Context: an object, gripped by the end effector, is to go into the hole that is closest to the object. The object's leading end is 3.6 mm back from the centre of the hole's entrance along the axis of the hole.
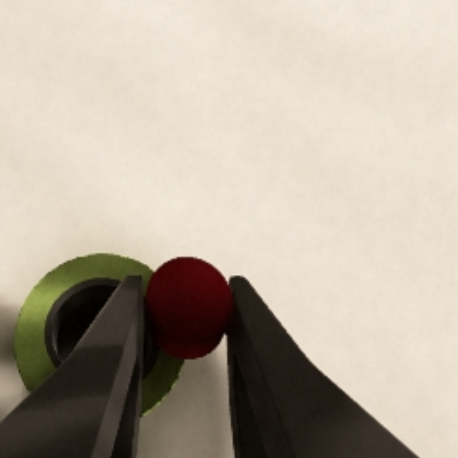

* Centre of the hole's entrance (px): (102, 335)
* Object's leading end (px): (185, 315)
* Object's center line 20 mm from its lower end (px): (197, 303)
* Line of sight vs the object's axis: 9 deg
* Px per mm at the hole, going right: 4.8
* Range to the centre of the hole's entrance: 12.1 cm
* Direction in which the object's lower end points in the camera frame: [-0.08, 0.30, 0.95]
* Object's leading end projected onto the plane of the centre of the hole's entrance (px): (182, 318)
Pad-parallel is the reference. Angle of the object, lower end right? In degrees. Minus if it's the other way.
-5
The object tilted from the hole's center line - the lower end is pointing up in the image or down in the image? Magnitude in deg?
Up, 4 deg
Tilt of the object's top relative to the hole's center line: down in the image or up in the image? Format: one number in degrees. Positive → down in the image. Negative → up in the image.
+4
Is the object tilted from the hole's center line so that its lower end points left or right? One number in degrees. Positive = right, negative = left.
+2
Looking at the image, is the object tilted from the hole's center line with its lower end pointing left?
No
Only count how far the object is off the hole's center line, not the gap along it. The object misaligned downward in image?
No
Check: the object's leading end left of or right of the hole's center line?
Right
